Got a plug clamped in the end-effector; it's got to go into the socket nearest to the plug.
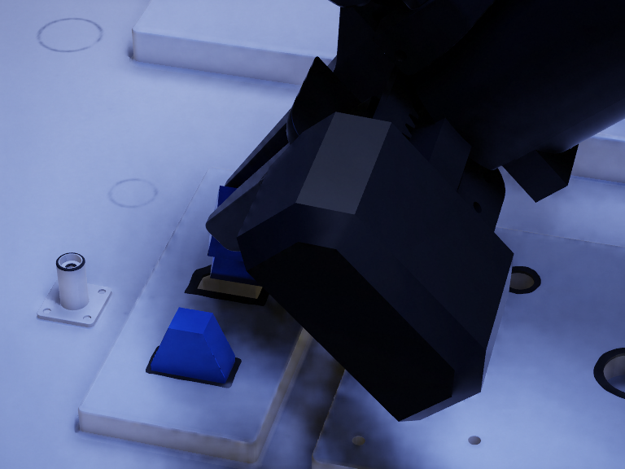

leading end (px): [239, 273]
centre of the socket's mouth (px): [231, 283]
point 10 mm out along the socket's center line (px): [230, 256]
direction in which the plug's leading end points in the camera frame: [-0.19, 0.72, 0.67]
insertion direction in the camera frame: [0.00, 0.79, 0.61]
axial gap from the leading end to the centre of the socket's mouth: 5 mm
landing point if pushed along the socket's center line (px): [240, 287]
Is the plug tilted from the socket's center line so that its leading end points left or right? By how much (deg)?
11° left
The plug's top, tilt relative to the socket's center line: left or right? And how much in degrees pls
11° right
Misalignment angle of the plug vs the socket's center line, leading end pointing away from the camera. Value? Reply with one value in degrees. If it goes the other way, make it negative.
6
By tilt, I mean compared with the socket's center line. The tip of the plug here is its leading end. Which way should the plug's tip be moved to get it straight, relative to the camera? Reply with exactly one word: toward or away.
toward
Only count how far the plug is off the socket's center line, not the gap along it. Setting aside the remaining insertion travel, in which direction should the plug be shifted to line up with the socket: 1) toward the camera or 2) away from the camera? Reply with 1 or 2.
2
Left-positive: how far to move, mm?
2 mm
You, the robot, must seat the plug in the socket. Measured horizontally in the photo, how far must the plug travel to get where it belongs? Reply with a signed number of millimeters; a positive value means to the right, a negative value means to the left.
-2 mm
